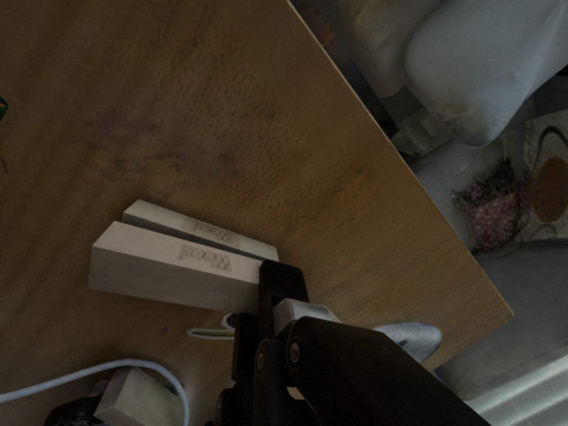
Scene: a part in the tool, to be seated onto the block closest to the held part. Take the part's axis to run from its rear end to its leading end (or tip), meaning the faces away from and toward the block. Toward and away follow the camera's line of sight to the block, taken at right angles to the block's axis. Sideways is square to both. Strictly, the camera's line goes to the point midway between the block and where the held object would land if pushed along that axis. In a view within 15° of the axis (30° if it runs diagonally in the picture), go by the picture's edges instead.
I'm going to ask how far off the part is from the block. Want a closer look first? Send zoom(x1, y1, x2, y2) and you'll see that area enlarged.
zoom(10, 100, 330, 420)
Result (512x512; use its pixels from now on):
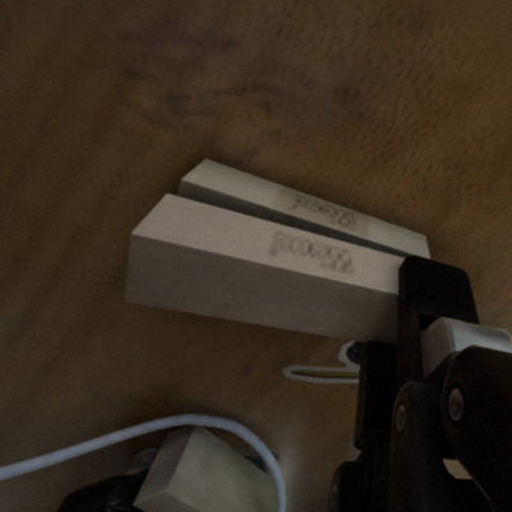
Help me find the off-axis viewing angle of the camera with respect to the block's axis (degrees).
39
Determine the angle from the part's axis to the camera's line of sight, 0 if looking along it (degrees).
48
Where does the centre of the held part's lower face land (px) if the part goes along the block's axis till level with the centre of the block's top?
(308, 254)
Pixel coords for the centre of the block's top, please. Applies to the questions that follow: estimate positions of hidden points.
(307, 255)
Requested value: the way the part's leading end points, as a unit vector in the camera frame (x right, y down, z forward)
[-0.12, -0.56, 0.82]
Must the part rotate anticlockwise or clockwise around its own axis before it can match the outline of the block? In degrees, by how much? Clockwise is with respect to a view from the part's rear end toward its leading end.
1° clockwise
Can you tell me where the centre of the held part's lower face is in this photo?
(306, 262)
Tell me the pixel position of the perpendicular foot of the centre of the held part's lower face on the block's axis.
(305, 262)
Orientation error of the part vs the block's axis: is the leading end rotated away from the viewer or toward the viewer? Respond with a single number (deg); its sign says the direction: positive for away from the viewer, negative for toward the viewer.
-8
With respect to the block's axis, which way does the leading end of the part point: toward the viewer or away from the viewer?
toward
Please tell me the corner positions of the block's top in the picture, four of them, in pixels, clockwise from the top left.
(179, 177), (433, 259), (400, 312), (159, 250)
